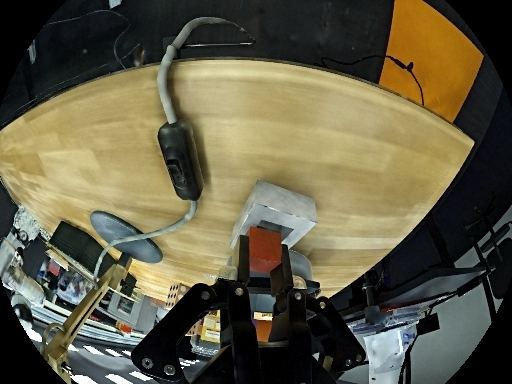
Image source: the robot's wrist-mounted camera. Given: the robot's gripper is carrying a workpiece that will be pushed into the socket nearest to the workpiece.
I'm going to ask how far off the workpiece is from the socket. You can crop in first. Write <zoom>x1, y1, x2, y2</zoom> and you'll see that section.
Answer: <zoom>180, 180, 310, 310</zoom>
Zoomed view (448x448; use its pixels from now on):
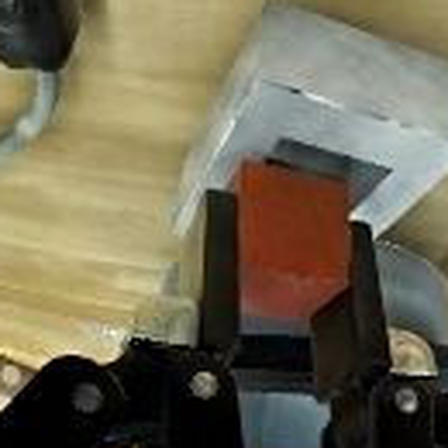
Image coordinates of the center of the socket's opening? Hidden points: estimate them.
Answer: (313, 184)
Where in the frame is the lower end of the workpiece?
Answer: (276, 197)
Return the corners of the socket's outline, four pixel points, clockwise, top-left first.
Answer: (280, 135), (394, 169), (340, 224), (238, 197)
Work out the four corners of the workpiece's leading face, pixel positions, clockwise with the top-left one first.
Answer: (243, 157), (349, 182), (304, 230), (209, 209)
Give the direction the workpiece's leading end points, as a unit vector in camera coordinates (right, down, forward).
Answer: [0.05, -0.71, 0.70]
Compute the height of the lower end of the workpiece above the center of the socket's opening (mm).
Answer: 4.4 mm
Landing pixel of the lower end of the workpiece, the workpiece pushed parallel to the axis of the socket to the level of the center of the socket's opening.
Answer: (278, 182)
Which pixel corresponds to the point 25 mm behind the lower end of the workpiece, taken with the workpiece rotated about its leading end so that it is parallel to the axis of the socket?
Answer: (267, 294)
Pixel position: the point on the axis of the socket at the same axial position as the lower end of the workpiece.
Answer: (312, 200)
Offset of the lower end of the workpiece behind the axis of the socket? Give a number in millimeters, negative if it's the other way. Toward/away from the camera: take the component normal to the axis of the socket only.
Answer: -0.2
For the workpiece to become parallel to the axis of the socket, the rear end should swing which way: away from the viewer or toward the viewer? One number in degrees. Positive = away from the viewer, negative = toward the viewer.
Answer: -1
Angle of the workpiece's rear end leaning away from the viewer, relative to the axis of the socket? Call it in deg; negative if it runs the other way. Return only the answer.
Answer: +1
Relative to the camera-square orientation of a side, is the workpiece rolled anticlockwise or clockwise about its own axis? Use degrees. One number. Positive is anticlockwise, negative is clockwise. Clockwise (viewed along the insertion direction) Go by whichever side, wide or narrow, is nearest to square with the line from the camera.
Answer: -21
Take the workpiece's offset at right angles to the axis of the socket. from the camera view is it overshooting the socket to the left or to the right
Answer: to the left
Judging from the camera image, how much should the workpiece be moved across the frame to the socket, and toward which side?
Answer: 8.4 mm toward the right
